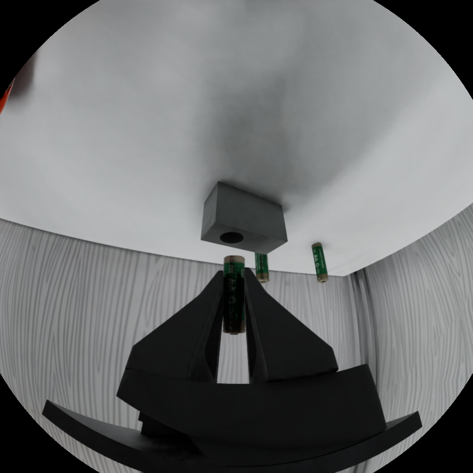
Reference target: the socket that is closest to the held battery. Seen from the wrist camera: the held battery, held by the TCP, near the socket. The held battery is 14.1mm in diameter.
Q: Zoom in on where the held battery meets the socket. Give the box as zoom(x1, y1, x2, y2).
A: zoom(170, 190, 310, 330)
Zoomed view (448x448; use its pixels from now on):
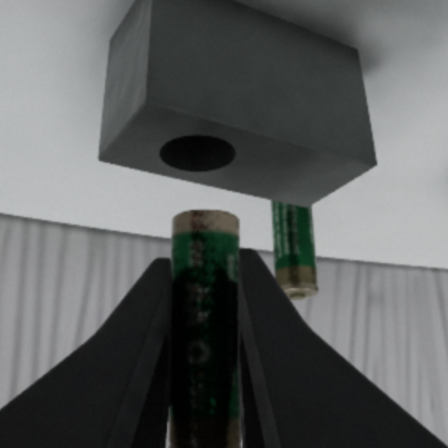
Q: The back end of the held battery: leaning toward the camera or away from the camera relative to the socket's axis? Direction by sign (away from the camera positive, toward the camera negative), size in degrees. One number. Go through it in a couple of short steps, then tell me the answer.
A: If it were straight, the held battery would be seen about 68° from end-on
It's seen about 73° from end-on
Its back end leans 73 - 68 = 5° away from the camera, so its leading end points toward the camera
Answer: 5
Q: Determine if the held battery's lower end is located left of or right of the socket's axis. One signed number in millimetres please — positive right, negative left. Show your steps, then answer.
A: Leading end at (205, 216), socket at (197, 154)
Gap along the axis ≈ 15.9 mm
Pushed straight in, it lands at (205, 149)
Its miss has a component of 7.6 px right
Scale that way ≈ 4.51 px/mm
Offset = 7.6 / 4.51 = 1.7 mm
Answer: 1.7
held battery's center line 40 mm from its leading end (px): (205, 411)
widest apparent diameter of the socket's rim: 76 px
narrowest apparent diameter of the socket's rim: 36 px
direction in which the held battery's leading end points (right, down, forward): [0.00, -0.92, 0.39]
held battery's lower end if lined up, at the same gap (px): (197, 220)
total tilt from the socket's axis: 6°
